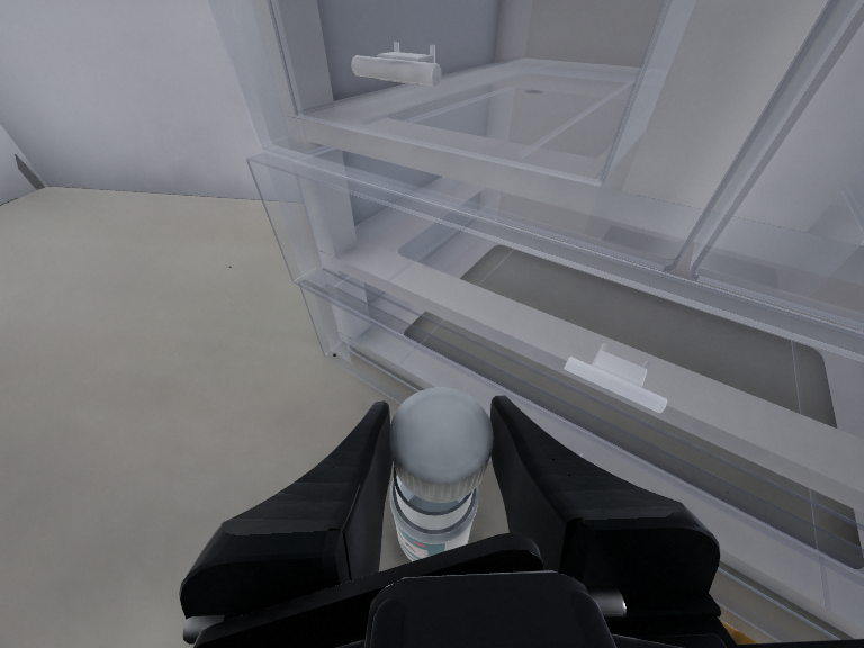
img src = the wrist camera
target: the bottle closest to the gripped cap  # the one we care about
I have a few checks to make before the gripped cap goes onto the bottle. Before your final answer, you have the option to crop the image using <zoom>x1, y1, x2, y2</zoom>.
<zoom>380, 350, 600, 570</zoom>
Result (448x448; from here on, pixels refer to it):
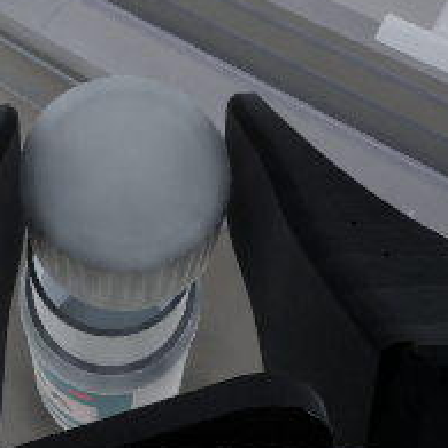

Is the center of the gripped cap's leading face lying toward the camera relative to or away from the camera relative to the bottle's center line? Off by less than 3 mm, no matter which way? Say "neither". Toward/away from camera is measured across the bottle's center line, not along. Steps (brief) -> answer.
Lower end at [122, 209], bottle at [111, 244]
Gap along the axis ≈ 2.4 mm
Pushed straight on, it lands at [122, 214]
Its miss has a component of 30.2 px away from the camera
Scale that way ≈ 5.33 px/mm
Offset = 30.2 / 5.33 = 5.7 mm
So: away

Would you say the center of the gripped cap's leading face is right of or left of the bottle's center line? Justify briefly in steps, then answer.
Lower end at [122, 209], bottle at [111, 244]
Gap along the axis ≈ 2.4 mm
Pushed straight on, it lands at [122, 214]
Its miss has a component of 10.0 px right
Scale that way ≈ 5.42 px/mm
Offset = 10.0 / 5.42 = 1.8 mm
So: right

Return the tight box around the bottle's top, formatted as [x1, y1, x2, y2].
[26, 166, 196, 337]

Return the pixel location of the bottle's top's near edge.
[107, 337]

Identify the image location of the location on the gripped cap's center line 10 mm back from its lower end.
[123, 183]

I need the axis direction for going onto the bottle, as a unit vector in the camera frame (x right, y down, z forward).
[-0.01, 0.72, 0.69]
